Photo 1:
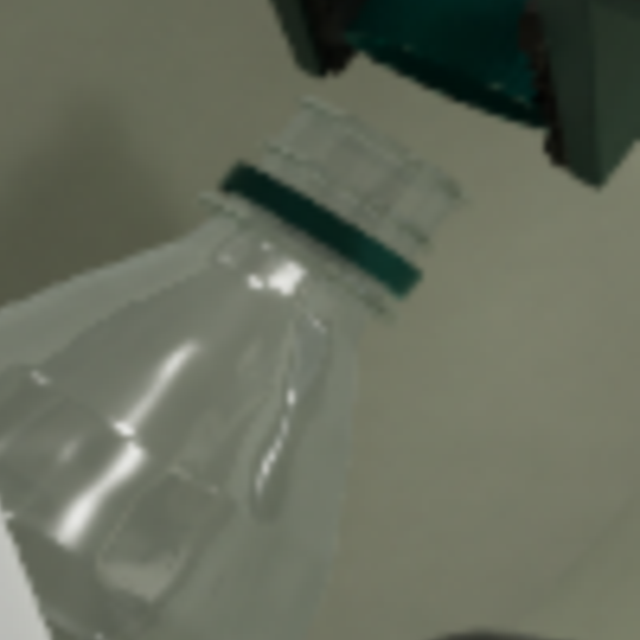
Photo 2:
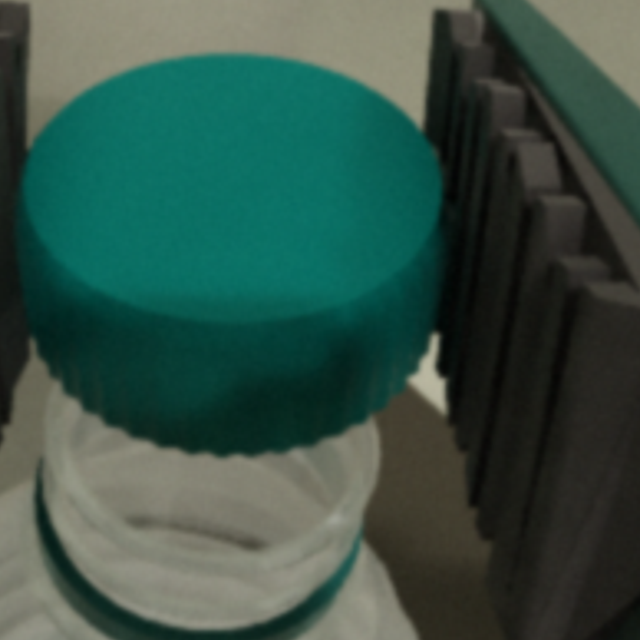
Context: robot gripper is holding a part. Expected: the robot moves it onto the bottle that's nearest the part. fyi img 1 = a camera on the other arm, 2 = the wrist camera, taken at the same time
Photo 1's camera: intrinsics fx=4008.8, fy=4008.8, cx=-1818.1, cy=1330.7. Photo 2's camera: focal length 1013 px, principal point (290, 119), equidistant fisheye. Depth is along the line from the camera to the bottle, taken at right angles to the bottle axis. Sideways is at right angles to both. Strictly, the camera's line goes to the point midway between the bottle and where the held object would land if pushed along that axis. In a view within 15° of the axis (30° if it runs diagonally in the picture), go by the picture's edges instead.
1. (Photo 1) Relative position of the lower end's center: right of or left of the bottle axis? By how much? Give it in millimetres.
Right, 1.5 mm

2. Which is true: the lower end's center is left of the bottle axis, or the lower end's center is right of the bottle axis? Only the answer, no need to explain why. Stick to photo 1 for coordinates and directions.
Right

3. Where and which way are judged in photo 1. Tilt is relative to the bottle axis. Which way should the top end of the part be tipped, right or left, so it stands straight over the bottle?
It should be tipped right.

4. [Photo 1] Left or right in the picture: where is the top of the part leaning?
Left

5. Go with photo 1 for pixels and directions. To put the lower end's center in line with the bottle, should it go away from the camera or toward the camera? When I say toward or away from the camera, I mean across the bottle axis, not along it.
Toward

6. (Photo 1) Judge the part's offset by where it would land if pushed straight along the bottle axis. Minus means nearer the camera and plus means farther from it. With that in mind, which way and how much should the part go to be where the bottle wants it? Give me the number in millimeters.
-4.3 mm
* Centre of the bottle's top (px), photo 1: (388, 146)
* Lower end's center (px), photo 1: (453, 83)
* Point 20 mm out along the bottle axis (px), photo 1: (491, 17)
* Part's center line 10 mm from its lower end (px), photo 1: (496, 15)
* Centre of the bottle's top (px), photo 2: (215, 421)
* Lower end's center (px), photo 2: (231, 287)
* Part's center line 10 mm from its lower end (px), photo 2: (232, 188)
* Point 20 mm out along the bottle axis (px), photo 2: (249, 244)
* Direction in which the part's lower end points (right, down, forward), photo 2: [-0.04, 0.81, 0.59]
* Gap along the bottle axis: 11.1 mm
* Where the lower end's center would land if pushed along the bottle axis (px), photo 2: (215, 378)
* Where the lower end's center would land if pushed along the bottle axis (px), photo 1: (395, 154)
